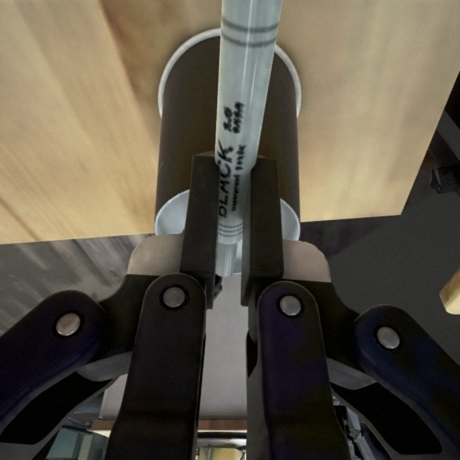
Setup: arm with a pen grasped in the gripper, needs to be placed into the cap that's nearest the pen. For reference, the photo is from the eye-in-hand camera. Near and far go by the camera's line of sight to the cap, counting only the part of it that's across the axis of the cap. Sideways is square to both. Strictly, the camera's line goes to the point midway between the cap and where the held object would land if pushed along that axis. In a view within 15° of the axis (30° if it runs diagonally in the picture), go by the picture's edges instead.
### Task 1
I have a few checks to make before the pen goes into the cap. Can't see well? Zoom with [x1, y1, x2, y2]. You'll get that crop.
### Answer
[190, 200, 290, 300]
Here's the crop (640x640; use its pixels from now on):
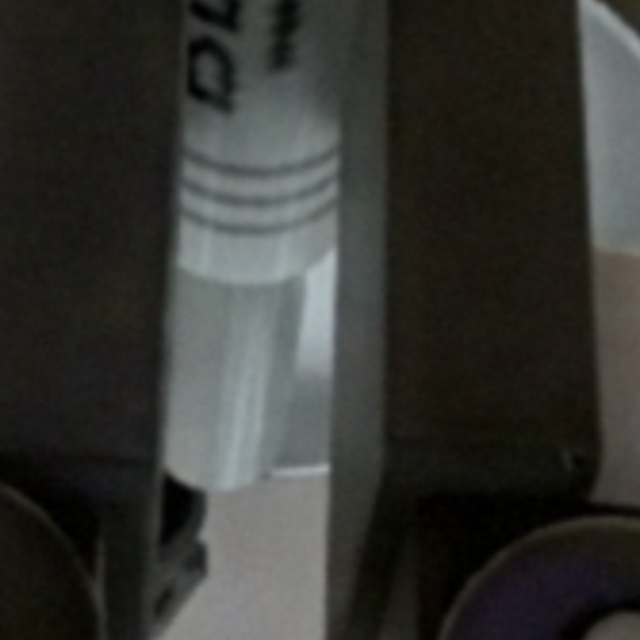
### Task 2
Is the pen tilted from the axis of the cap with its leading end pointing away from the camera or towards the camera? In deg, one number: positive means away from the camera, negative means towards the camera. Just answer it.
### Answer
12
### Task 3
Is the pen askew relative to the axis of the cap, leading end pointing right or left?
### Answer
Right
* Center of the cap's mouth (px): [124, 486]
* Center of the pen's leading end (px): [216, 431]
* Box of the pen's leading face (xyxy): [149, 374, 283, 491]
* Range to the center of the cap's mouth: 14.7 cm
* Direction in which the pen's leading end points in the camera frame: [-0.07, 0.59, 0.80]
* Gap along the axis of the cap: 11.2 mm
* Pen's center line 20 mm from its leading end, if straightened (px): [338, 258]
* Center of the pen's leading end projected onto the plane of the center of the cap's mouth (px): [159, 513]
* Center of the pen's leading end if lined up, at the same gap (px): [180, 402]
